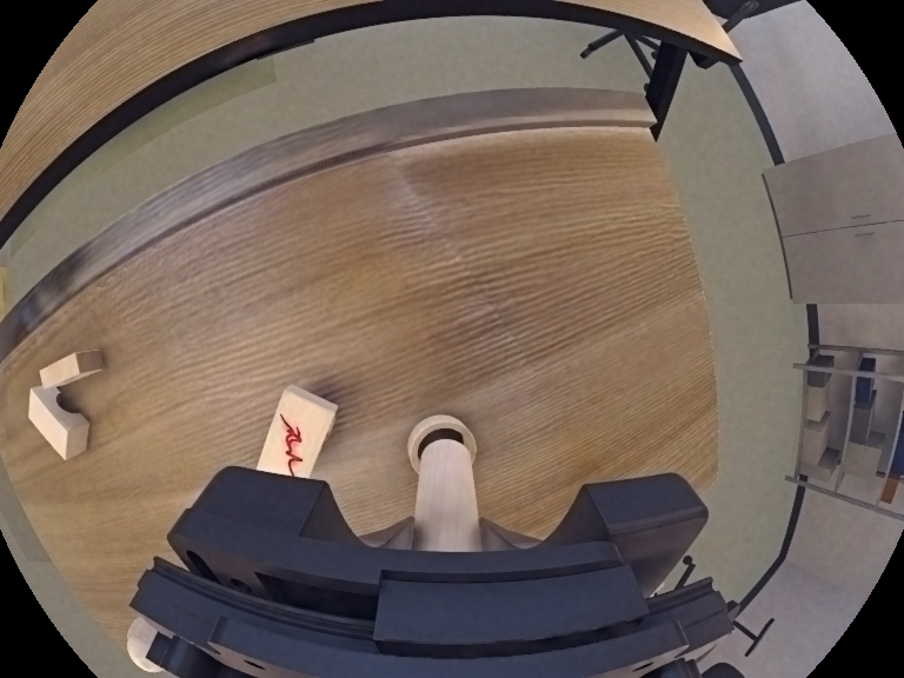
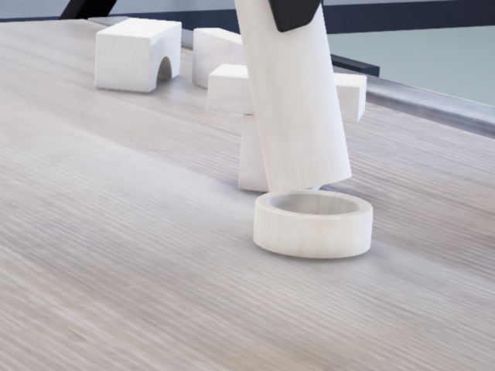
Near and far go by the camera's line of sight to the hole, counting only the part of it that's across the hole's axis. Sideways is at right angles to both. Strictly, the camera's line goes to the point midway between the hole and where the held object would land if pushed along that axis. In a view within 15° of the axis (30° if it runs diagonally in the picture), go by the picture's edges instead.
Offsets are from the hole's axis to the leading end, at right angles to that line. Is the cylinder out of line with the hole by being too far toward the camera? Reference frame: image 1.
No

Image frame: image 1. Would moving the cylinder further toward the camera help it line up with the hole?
Yes

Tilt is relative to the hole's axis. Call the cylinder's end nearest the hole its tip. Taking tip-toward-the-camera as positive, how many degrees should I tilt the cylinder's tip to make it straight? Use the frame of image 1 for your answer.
-5 degrees

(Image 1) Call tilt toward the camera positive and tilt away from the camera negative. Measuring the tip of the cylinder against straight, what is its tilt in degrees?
+5°

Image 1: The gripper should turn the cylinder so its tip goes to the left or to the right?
So the tip goes to the left.

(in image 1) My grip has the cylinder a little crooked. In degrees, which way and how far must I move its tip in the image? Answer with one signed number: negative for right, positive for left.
15°

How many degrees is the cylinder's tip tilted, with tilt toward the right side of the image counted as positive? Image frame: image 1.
15°

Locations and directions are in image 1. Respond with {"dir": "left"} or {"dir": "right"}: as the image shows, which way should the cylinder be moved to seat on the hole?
{"dir": "right"}
